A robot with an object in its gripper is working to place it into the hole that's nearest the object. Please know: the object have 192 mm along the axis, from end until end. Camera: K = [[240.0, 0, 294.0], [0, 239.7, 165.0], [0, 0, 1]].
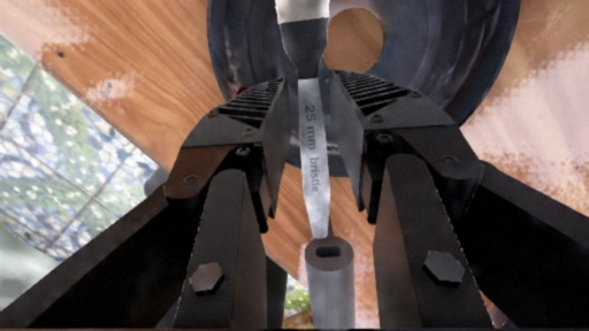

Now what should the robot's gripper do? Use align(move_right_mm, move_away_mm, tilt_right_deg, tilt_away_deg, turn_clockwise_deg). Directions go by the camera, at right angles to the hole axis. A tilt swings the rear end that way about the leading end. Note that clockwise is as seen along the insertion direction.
align(4.3, -7.1, -1, 2, 0)
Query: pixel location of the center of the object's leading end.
x=320, y=235
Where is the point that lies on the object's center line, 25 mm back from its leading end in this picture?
x=317, y=202
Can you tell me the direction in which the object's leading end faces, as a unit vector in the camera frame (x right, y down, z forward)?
[0.11, 0.90, 0.43]
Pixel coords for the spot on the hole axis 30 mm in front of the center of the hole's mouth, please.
x=325, y=211
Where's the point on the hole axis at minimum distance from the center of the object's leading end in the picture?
x=327, y=242
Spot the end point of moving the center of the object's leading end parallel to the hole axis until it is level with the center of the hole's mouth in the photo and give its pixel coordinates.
x=320, y=244
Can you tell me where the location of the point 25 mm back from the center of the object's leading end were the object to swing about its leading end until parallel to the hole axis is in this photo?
x=316, y=201
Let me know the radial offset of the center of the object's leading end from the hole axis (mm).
8.3 mm
